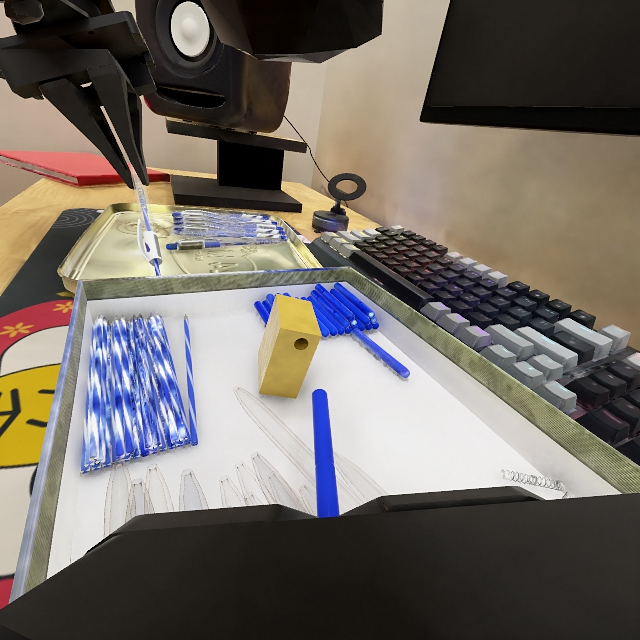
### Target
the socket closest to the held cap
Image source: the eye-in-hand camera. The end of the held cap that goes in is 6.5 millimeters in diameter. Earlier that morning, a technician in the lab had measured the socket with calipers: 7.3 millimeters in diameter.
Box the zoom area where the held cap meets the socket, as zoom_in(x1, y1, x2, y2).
zoom_in(220, 300, 370, 450)
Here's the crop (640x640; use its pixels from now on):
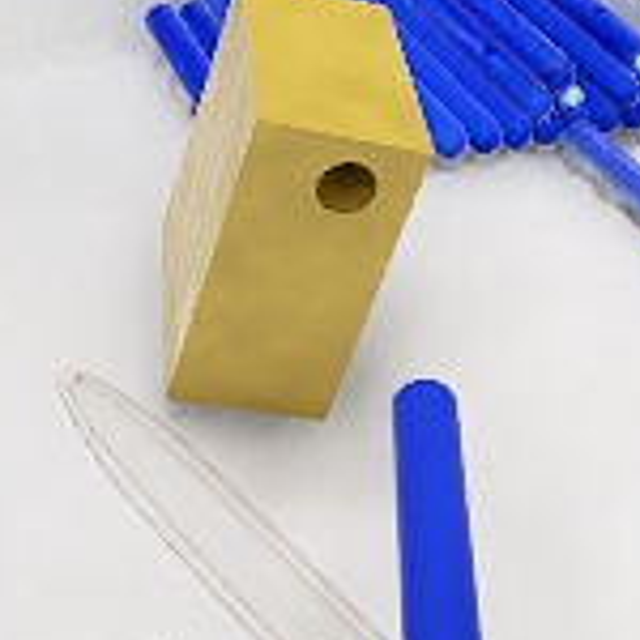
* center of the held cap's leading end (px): (424, 401)
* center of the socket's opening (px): (346, 188)
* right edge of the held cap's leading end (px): (457, 396)
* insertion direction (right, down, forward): [-0.17, -0.51, 0.84]
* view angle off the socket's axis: 36°
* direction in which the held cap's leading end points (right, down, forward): [-0.05, -0.51, 0.86]
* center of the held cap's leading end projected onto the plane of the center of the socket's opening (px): (375, 198)
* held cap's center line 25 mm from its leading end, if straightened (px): (474, 611)

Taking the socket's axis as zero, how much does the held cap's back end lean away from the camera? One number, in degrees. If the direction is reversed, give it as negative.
-1

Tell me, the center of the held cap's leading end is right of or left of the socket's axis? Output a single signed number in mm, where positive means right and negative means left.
+3.0

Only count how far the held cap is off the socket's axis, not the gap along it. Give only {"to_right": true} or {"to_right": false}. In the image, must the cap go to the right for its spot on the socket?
{"to_right": false}

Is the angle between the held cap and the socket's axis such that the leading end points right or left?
right
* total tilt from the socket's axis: 7°
